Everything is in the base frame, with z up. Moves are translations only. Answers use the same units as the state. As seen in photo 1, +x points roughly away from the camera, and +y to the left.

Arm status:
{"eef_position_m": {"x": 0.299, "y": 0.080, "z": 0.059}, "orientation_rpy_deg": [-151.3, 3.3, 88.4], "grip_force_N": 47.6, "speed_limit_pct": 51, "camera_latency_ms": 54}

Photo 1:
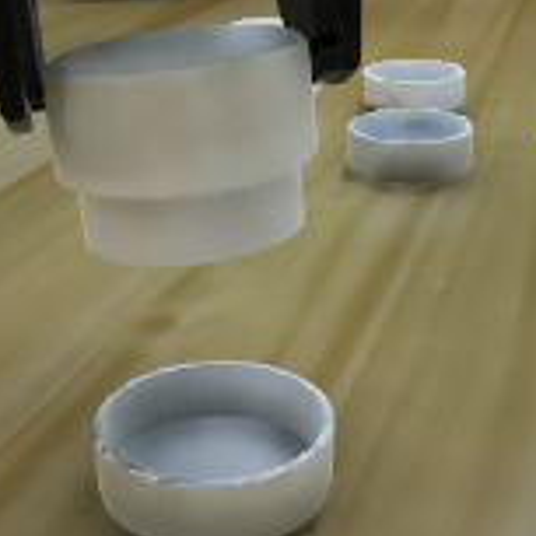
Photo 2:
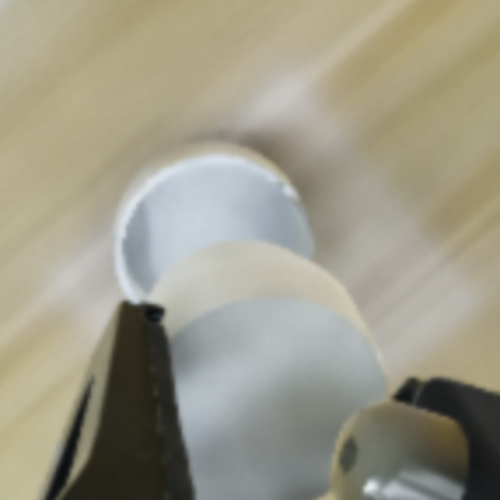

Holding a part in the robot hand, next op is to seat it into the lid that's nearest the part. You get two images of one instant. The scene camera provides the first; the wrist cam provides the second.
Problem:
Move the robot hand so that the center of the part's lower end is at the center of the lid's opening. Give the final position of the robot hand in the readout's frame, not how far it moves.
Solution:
{"x": 0.297, "y": 0.079, "z": 0.031}
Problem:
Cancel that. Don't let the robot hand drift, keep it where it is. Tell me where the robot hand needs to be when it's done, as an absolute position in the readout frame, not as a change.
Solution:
{"x": 0.299, "y": 0.080, "z": 0.059}
